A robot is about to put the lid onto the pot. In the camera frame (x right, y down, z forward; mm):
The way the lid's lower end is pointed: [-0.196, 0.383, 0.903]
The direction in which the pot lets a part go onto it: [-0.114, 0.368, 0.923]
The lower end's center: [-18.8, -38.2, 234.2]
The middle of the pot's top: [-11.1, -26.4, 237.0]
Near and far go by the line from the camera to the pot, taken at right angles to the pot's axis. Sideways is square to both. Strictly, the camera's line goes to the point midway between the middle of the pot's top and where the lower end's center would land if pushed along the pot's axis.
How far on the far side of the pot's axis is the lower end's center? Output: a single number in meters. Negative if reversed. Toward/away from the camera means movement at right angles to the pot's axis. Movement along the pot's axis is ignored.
0.0092
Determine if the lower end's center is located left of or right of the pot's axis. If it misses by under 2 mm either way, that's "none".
Left
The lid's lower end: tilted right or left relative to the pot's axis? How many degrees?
5 degrees left
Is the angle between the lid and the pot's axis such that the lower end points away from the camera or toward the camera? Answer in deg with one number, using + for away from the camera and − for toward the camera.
-2
